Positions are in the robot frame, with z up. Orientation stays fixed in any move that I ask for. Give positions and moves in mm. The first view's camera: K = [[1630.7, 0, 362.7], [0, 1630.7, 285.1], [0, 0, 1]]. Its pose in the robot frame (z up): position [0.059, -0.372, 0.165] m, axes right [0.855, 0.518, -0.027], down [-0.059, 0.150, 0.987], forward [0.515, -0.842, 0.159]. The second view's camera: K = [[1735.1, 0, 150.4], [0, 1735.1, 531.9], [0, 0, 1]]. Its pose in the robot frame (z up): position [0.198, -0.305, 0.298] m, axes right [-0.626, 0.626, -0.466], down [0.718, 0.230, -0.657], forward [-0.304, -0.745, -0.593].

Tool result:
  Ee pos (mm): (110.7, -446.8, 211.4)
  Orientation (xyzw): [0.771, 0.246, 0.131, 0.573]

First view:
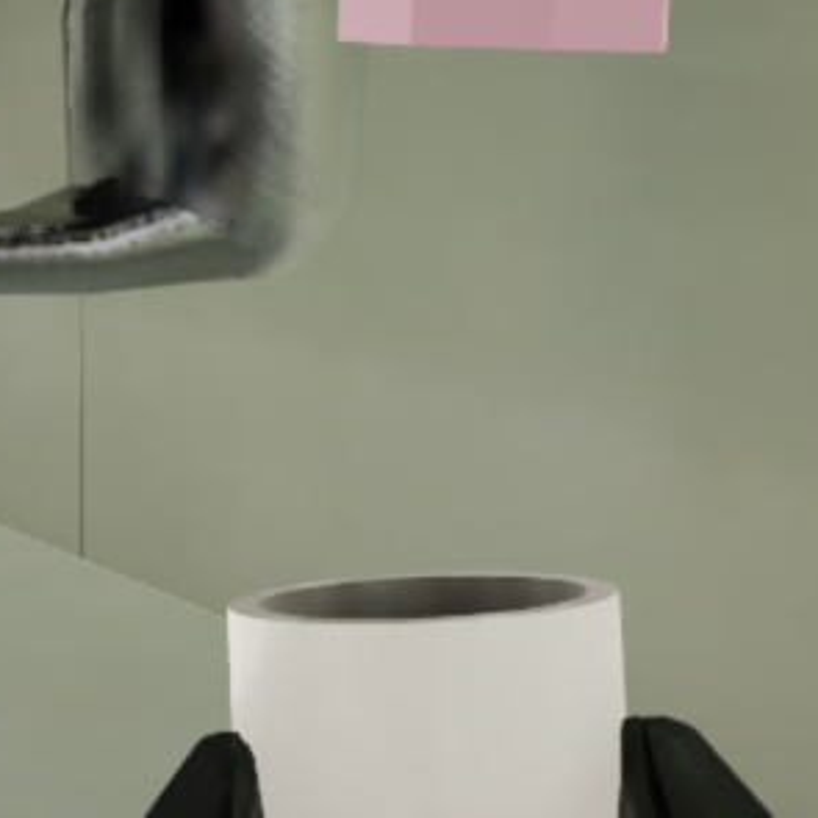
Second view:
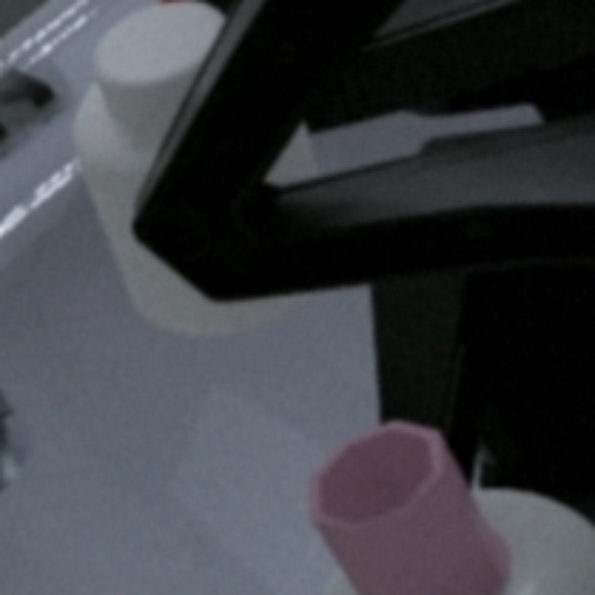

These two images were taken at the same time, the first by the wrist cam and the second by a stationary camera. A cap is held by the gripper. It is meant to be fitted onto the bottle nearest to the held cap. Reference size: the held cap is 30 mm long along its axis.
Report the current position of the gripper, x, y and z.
(110.7, -446.8, 211.4)
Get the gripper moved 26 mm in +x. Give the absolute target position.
(136.7, -446.8, 211.4)
